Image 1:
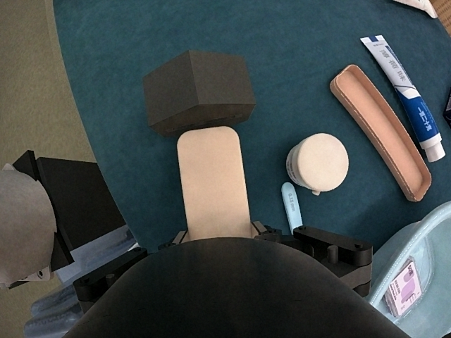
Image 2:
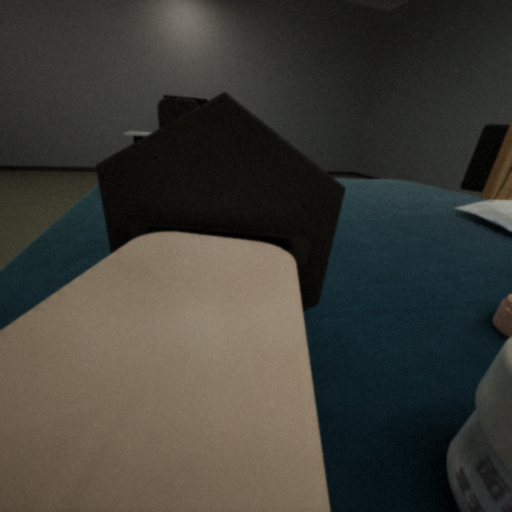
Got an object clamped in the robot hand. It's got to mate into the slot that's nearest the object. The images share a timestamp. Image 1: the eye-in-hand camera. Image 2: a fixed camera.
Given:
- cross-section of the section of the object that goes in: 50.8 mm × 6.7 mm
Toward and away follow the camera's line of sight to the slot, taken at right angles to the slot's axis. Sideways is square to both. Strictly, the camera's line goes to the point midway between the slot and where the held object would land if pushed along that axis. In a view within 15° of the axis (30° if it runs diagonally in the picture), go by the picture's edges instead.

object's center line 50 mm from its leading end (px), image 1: [214, 189]
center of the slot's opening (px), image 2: [220, 243]
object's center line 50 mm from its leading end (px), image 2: [157, 355]
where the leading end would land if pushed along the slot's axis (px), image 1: [204, 121]
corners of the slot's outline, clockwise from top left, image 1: [172, 128], [235, 115], [235, 117], [174, 130]
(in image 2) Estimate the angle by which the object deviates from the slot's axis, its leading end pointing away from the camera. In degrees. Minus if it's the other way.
0.1
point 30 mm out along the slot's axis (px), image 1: [211, 157]
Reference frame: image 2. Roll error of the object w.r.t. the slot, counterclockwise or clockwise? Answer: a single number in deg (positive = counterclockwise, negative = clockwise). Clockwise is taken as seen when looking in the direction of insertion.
-0.2
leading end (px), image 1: [206, 128]
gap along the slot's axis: 5.9 mm
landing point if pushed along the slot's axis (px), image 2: [222, 237]
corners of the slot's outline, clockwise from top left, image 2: [145, 225], [294, 238], [290, 260], [148, 248]
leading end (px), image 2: [219, 244]
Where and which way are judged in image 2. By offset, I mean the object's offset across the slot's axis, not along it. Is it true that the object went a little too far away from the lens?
No
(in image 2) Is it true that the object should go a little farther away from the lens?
Yes
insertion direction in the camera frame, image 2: [0.01, -0.44, 0.90]
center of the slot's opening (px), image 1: [204, 122]
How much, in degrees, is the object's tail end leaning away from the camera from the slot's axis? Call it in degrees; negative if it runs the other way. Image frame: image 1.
-1.1
